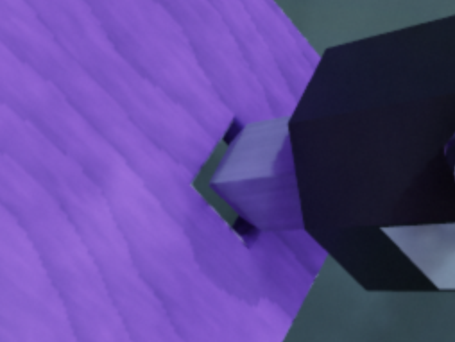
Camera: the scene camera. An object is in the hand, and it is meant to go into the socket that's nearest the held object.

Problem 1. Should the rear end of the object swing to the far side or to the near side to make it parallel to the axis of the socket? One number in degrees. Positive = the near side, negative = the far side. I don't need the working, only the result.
2
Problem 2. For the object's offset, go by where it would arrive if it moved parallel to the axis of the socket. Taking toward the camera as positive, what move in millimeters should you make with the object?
-1.9 mm
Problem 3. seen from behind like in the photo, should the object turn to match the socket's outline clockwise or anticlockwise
clockwise
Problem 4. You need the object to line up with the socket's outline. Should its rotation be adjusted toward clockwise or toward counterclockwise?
It should be adjusted toward clockwise.
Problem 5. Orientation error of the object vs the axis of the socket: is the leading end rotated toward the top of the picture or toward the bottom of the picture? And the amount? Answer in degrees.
0°
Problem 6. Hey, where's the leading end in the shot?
(236, 179)
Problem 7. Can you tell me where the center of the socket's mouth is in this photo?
(242, 180)
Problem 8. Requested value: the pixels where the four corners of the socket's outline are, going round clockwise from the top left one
(236, 118), (288, 176), (248, 244), (192, 183)
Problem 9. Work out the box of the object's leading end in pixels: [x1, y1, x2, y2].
[202, 135, 268, 224]
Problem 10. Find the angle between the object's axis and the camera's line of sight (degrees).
41°
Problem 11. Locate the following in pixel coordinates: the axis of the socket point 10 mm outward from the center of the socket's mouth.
(292, 173)
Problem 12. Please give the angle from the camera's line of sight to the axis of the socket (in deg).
40°
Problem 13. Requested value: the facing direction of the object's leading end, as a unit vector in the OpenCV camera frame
[-0.66, 0.22, 0.72]
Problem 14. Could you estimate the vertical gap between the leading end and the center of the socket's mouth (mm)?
1.1 mm
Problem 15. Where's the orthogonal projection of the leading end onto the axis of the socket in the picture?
(247, 179)
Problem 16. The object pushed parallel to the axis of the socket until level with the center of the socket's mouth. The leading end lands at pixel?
(231, 180)
